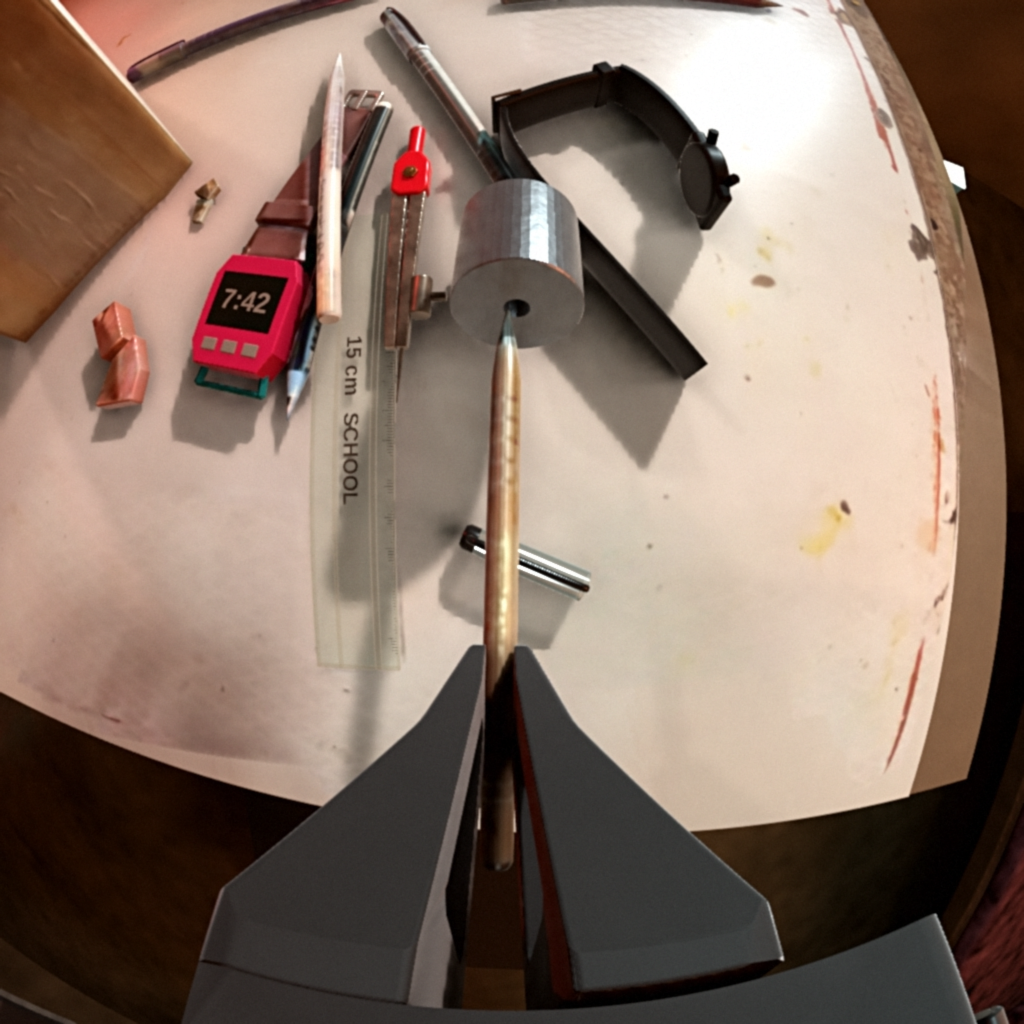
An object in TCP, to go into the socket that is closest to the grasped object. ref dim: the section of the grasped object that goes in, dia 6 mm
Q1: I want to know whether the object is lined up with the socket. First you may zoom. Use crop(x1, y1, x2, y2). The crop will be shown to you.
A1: crop(440, 250, 590, 400)
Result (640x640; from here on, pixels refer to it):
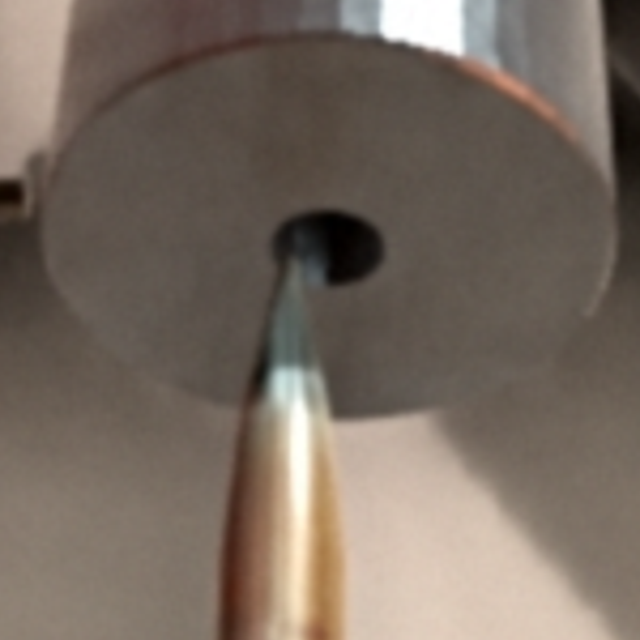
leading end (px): [288, 261]
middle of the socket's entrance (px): [327, 248]
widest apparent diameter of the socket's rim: 115 px
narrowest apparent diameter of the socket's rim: 76 px
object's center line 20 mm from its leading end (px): [280, 540]
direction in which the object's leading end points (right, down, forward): [0.02, -0.97, 0.24]
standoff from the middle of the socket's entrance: 0.002 m
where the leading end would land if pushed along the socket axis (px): [289, 239]
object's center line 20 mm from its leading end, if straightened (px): [276, 518]
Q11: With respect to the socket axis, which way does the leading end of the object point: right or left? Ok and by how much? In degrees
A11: left, 1°
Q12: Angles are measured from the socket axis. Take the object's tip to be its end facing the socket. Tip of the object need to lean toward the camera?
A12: No
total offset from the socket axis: 0.002 m
